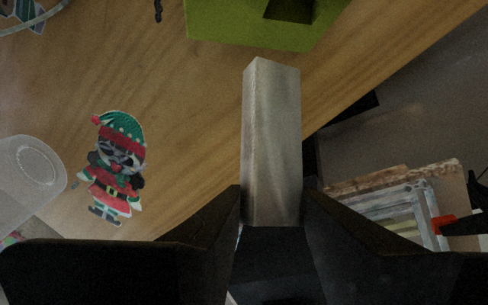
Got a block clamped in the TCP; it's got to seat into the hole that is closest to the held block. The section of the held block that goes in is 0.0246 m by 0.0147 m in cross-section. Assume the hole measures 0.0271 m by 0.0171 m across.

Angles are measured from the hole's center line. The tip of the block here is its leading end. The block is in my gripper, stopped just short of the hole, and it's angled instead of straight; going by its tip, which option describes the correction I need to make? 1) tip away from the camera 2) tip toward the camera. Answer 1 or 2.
2
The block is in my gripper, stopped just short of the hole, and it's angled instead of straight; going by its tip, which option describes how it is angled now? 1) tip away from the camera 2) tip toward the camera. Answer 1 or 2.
1
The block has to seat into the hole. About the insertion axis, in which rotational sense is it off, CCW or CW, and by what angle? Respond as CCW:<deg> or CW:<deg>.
CW:14
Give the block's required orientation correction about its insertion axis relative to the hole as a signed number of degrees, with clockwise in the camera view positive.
-14°
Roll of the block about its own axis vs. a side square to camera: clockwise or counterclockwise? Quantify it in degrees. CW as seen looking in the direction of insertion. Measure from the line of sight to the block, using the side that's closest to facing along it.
30° clockwise
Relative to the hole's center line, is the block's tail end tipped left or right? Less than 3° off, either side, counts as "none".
none
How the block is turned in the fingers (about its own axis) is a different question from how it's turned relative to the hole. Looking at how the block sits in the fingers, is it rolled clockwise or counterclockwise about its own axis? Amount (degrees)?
25° clockwise
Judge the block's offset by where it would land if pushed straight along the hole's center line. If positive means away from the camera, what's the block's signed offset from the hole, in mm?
+5.7 mm
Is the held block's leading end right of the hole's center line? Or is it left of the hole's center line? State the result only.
Left
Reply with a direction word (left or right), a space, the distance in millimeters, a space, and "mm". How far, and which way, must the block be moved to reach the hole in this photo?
right 10.5 mm
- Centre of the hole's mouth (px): (293, 10)
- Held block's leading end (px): (271, 70)
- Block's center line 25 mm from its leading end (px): (271, 117)
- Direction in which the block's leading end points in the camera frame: [0.03, -0.97, 0.23]
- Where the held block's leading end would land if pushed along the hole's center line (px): (272, 19)
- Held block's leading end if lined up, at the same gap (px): (293, 63)
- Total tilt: 6°
